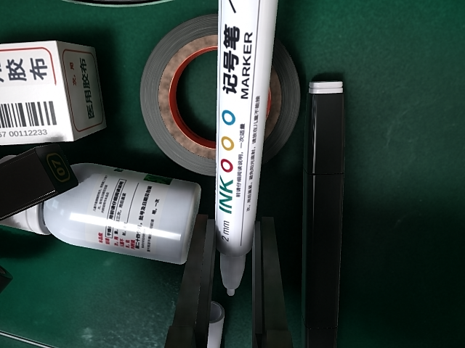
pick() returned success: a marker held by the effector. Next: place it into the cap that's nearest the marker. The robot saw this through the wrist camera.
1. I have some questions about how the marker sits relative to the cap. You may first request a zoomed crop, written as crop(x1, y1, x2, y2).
crop(150, 208, 290, 348)
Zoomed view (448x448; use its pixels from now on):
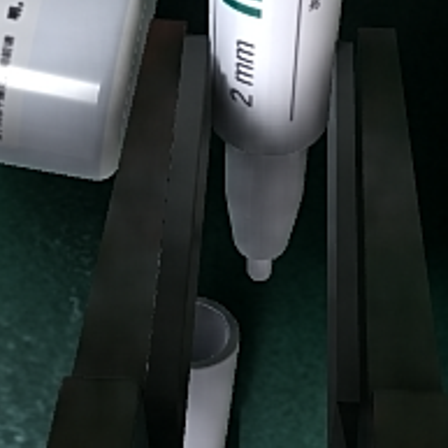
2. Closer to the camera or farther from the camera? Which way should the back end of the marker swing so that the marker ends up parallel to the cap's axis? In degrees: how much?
12 degrees farther
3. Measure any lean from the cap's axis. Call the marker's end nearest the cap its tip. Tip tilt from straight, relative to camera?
12° away from the camera.
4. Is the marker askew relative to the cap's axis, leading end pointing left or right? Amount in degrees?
3 degrees right
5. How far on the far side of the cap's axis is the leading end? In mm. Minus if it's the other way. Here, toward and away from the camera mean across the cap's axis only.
-5.0
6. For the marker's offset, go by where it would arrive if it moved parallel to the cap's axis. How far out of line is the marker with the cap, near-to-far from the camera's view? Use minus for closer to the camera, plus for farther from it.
-5.0 mm
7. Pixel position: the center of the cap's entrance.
x=190, y=331
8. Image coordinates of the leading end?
x=258, y=276
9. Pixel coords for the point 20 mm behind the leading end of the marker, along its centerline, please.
x=264, y=179
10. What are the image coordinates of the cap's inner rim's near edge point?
x=185, y=360
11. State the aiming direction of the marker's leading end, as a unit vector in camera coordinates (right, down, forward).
[-0.04, 0.81, 0.59]
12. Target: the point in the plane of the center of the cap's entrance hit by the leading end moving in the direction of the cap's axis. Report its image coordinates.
x=247, y=364
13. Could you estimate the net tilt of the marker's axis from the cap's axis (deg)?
12
